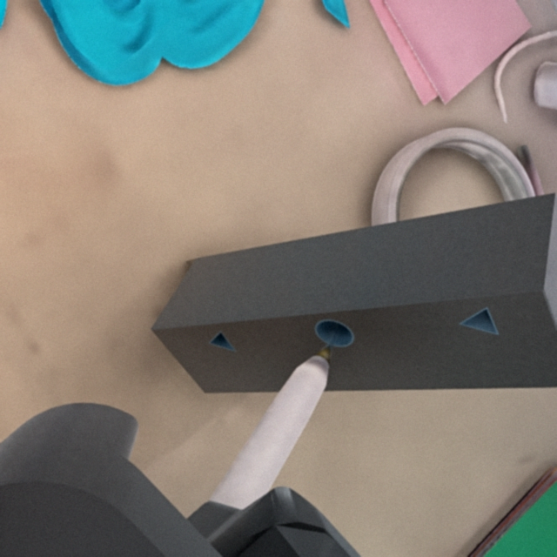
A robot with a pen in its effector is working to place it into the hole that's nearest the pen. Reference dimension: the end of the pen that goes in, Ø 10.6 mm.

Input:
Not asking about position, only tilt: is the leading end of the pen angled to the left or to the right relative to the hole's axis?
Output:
right

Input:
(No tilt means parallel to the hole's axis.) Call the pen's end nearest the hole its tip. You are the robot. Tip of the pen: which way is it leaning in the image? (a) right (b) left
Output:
a

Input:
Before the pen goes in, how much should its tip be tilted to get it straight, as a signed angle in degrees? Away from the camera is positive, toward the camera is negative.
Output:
-11°

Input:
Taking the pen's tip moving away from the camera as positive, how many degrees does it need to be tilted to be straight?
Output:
-11°
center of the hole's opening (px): (334, 333)
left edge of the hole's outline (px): (316, 326)
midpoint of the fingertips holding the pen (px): (210, 544)
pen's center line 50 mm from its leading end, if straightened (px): (272, 492)
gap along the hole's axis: 8 mm

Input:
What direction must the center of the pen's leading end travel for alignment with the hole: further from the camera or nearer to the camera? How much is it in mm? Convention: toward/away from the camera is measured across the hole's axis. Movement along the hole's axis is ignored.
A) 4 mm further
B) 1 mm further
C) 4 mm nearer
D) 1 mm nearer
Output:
A

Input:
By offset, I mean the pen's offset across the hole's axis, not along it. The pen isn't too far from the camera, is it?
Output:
No, it isn't.
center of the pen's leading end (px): (331, 344)
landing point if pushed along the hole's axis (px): (338, 326)
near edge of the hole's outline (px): (338, 322)
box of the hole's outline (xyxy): [316, 320, 352, 345]
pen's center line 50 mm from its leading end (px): (258, 463)
